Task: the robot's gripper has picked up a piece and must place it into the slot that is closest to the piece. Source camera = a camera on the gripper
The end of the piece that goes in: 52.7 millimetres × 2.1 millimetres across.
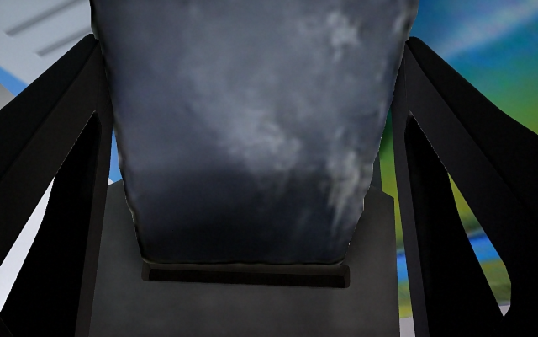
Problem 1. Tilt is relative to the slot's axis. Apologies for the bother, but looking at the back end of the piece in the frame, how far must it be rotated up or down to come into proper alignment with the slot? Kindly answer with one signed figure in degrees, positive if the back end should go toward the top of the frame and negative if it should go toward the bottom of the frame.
-20°

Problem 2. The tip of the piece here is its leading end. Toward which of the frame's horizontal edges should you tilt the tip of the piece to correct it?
Toward the top edge

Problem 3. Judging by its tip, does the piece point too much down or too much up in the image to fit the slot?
down

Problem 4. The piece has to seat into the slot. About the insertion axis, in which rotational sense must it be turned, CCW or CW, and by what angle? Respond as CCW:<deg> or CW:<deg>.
CW:3
